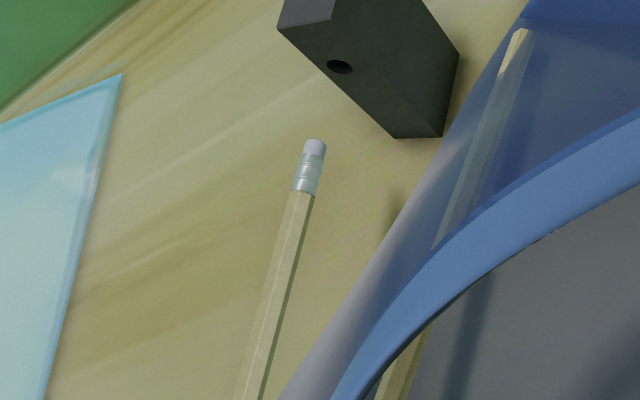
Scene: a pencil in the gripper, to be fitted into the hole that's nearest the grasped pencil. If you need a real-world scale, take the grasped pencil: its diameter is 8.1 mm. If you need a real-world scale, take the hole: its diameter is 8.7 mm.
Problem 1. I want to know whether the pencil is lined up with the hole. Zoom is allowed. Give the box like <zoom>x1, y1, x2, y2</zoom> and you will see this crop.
<zoom>190, 20, 420, 250</zoom>
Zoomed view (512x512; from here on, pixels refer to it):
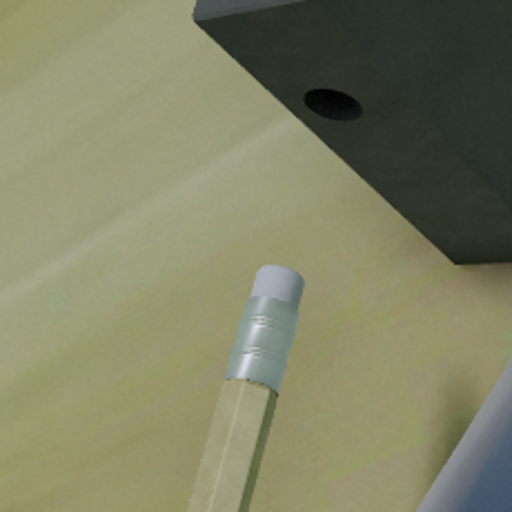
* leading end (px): [282, 274]
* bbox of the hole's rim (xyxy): [303, 88, 362, 121]
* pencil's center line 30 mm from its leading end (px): [228, 471]
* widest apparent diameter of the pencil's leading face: 49 px
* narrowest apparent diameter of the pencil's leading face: 20 px
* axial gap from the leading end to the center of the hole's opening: 25 mm
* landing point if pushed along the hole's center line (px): [324, 119]
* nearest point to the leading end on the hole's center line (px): [290, 263]
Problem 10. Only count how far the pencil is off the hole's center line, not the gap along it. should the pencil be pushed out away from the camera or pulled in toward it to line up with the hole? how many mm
pulled in toward the camera, 5 mm
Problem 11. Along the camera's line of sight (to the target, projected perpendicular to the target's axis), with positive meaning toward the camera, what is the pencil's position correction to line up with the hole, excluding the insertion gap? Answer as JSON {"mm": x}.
{"mm": 5}
